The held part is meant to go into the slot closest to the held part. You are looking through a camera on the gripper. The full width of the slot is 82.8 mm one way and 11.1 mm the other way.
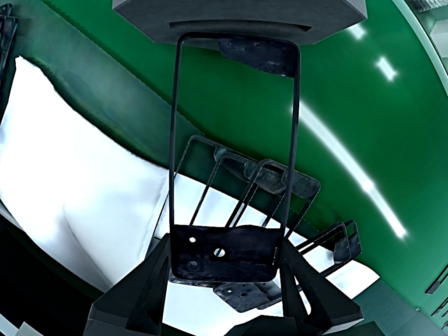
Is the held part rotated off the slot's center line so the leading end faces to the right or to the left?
right

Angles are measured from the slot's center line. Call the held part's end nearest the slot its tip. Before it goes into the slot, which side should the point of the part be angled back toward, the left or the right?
It should be angled back toward the left.

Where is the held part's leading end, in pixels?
(240, 35)

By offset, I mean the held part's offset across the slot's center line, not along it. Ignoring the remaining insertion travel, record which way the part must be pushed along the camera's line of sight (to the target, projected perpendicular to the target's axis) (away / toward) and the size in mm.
Toward, 16 mm

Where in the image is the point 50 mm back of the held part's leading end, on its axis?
(236, 110)

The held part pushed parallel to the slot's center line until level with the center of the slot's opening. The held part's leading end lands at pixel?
(240, 31)

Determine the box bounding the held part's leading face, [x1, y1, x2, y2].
[183, 31, 296, 44]

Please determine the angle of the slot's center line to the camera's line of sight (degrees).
70°

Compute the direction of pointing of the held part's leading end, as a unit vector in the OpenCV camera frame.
[0.06, -0.98, -0.17]

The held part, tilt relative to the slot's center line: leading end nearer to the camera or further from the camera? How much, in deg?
further, 9°

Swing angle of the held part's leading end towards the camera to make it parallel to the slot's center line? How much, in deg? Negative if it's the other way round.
9

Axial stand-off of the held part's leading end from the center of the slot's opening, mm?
3 mm

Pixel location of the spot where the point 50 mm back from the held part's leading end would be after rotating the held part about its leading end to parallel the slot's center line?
(241, 111)

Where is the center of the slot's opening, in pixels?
(240, 22)

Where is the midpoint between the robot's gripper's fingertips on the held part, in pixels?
(226, 242)
